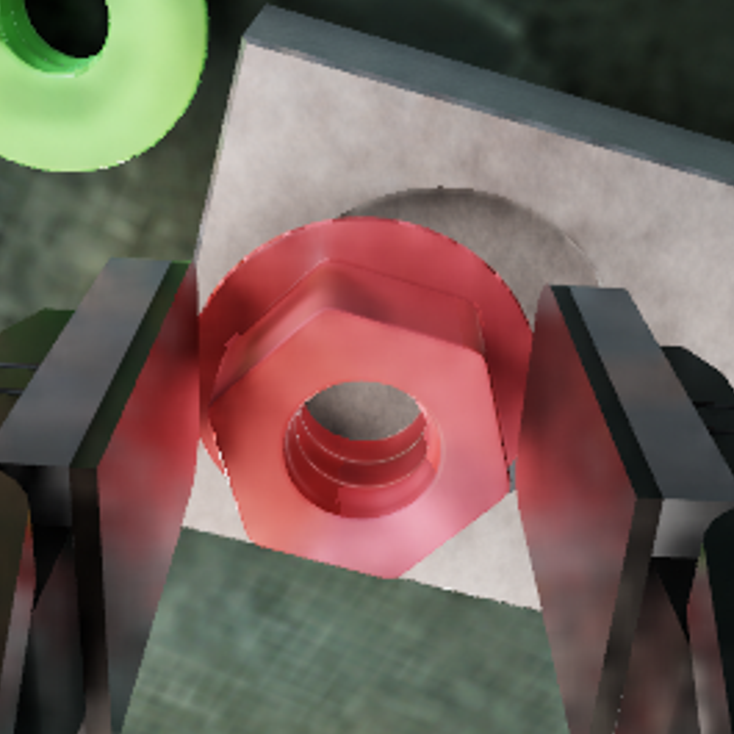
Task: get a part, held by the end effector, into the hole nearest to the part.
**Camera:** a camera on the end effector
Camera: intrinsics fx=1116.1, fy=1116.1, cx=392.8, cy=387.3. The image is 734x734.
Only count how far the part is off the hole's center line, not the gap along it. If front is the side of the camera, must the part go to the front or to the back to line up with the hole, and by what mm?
To the back, 5.6 mm.

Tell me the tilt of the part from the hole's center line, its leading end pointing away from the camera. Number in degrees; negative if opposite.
1

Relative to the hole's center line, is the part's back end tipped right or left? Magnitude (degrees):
right, 1 degree

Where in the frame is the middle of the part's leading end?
(363, 384)

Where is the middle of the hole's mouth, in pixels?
(437, 358)

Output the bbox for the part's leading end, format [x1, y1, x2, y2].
[187, 215, 538, 532]

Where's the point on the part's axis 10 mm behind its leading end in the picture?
(362, 434)

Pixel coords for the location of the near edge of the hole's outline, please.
(437, 186)

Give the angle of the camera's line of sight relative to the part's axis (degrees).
26 degrees

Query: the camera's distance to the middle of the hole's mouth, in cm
12.4 cm

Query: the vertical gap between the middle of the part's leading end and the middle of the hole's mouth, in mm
17.6 mm

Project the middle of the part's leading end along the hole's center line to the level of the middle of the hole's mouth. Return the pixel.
(367, 313)
